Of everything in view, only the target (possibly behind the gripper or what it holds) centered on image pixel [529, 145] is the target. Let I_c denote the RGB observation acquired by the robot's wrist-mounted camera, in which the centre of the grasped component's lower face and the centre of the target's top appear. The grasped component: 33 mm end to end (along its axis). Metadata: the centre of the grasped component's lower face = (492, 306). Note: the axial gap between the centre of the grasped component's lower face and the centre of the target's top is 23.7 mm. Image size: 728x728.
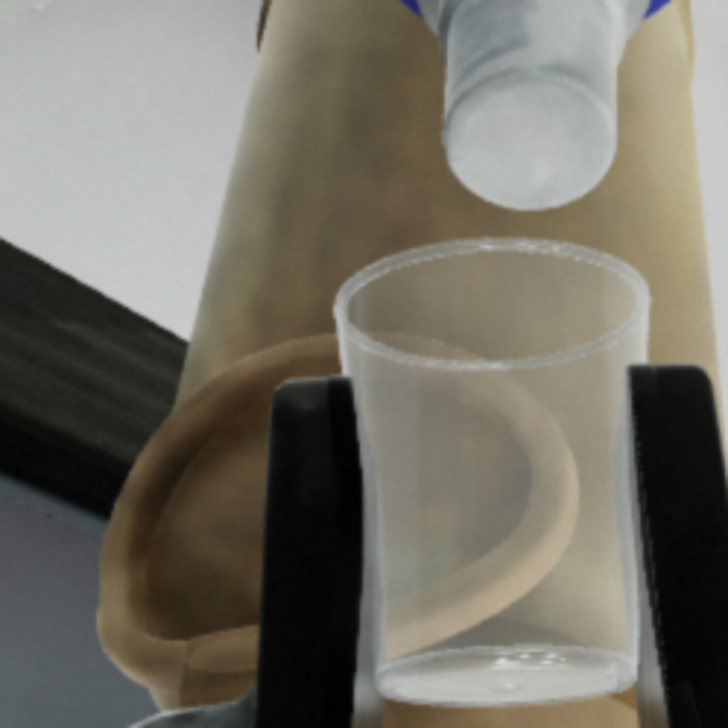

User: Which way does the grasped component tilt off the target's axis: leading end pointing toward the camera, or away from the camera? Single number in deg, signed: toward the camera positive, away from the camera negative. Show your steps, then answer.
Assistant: If it were straight, the grasped component would be seen about 45° from end-on
It's seen about 67° from end-on
Its tail end leans 67 - 45 = 22° away from the camera, so its leading end points toward the camera
Answer: 22

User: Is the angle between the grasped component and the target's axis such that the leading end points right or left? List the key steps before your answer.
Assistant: Leading end at (492, 306)
30 mm back along its center line: (505, 648)
If it were straight, that would be at (479, 594)
The difference has a component of 27.1 px right
At about 12.97 px/mm, that's 27.1 / 12.97 = 2.1 mm
Its tail end leans asin(2.1 / 30) = 4° that way, so its leading end points left
Answer: Left
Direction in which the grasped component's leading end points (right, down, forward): [-0.03, -0.94, 0.33]
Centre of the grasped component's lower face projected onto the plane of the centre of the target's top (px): (499, 136)
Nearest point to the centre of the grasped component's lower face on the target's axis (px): (525, 314)
